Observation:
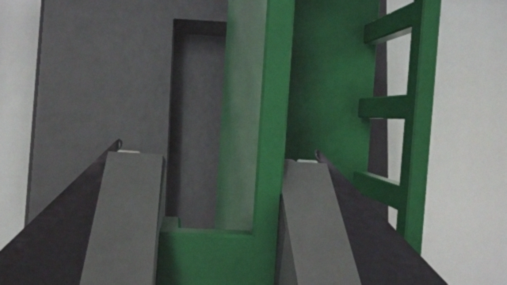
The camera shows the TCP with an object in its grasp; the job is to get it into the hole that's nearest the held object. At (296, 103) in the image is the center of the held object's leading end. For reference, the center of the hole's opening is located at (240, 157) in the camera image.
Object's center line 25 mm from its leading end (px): (329, 101)
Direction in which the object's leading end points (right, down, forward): [-0.14, -0.06, 0.99]
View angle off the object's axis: 12 degrees
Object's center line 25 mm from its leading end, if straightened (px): (326, 73)
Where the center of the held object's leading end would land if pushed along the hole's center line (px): (275, 124)

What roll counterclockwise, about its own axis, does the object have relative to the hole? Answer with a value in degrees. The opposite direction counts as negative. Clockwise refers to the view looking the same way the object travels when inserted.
-1

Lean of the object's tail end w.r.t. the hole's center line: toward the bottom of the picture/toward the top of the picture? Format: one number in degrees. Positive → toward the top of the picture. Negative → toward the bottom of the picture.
-10

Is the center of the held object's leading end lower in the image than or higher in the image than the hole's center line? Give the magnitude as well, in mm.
Higher, 9 mm

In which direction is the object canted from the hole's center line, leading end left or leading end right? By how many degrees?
Left, 1 degree

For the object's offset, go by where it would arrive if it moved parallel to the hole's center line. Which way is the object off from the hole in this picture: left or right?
right

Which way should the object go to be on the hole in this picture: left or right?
left
